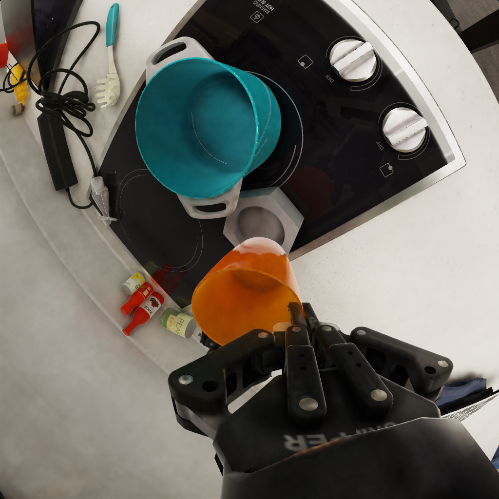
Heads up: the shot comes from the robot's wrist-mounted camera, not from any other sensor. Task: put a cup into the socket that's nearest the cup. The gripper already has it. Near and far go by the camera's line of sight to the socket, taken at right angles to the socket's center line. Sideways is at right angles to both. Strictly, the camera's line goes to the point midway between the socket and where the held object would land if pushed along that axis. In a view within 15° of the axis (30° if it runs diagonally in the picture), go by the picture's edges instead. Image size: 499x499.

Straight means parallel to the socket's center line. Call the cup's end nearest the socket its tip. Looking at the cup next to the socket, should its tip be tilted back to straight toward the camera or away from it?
Its tip should be tilted back toward the camera.

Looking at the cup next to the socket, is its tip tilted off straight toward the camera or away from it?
Its tip is tilted off away from the camera.

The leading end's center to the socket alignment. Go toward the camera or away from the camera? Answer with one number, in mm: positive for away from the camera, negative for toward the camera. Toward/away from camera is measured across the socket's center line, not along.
-3.9

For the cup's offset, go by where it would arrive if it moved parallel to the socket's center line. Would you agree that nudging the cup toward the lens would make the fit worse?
No

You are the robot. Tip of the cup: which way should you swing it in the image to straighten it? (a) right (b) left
a
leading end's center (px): (260, 261)
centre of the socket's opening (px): (258, 231)
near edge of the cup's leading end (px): (274, 240)
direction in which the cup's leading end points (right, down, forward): [0.17, -0.44, 0.88]
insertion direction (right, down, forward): [0.37, -0.52, 0.77]
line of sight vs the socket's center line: 35°
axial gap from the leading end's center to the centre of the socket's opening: 32.6 mm
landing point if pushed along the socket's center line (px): (271, 243)
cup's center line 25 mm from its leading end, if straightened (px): (250, 277)
